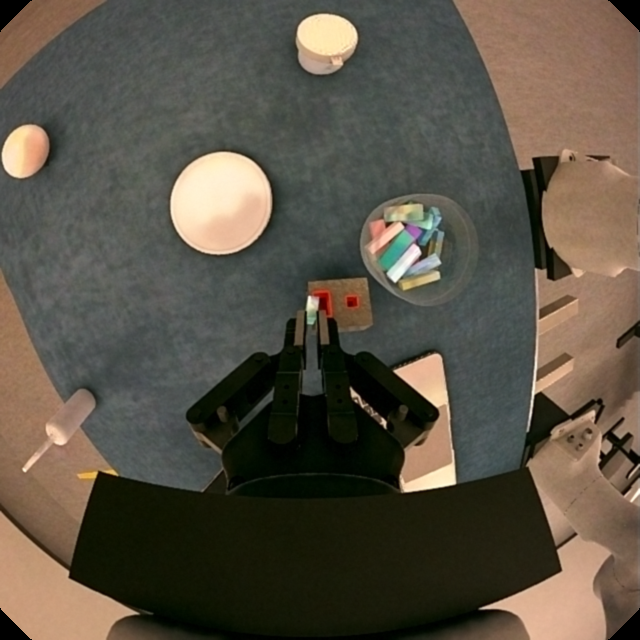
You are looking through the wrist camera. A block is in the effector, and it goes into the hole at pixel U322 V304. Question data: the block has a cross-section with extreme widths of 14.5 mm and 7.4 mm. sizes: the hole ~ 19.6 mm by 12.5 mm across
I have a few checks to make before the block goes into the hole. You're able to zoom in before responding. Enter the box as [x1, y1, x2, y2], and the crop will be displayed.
[270, 280, 370, 380]
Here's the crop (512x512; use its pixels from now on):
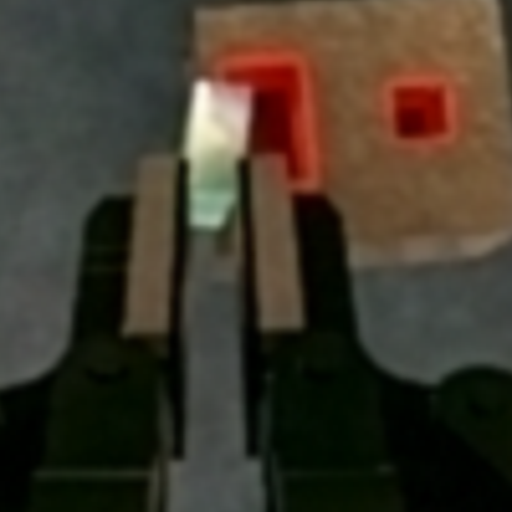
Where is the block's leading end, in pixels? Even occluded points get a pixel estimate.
[202, 180]
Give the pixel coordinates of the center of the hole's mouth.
[266, 123]
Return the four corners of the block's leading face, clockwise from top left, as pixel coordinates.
[184, 134], [229, 139], [219, 227], [173, 221]
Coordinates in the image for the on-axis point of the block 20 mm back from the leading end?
[209, 161]
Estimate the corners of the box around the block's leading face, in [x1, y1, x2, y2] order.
[173, 134, 229, 227]
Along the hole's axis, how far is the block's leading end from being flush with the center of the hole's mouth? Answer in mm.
Can't tell exactly from nearly end-on: roughly 0 to 7 mm. A look from the side would settle it.
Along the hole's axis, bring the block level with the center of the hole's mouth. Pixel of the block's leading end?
[201, 183]
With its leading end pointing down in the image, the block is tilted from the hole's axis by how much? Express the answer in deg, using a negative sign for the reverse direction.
-1
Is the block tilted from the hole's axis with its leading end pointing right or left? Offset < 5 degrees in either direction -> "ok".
ok
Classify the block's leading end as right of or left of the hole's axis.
left
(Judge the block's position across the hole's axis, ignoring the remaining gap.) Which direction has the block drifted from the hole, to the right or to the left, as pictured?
It has drifted to the left.
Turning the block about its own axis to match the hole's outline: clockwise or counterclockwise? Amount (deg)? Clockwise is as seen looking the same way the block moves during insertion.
12 degrees counterclockwise
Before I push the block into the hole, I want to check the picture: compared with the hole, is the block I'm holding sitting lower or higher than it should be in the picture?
lower
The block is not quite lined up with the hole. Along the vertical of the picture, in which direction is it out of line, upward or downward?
Downward
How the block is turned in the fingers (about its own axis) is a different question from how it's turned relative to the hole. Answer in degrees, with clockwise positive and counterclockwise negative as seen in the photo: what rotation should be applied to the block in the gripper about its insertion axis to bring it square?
-7°
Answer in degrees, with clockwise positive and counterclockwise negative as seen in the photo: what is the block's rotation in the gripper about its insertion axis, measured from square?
+7°
